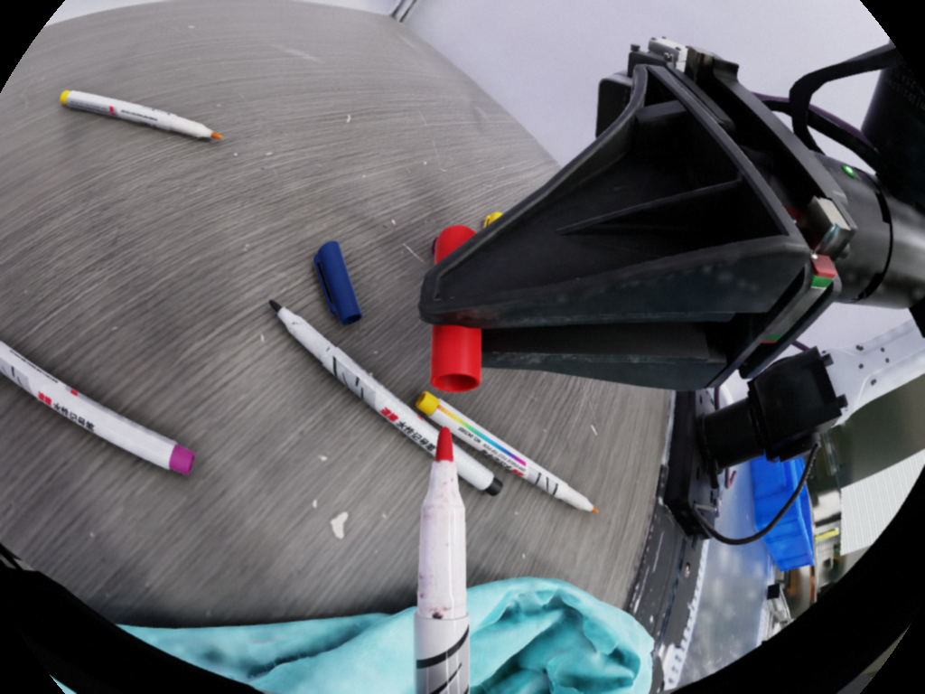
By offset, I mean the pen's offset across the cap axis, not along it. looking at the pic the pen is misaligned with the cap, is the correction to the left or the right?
to the right
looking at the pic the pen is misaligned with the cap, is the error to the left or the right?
to the left
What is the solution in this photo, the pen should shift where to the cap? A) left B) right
B
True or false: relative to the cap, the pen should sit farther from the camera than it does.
True
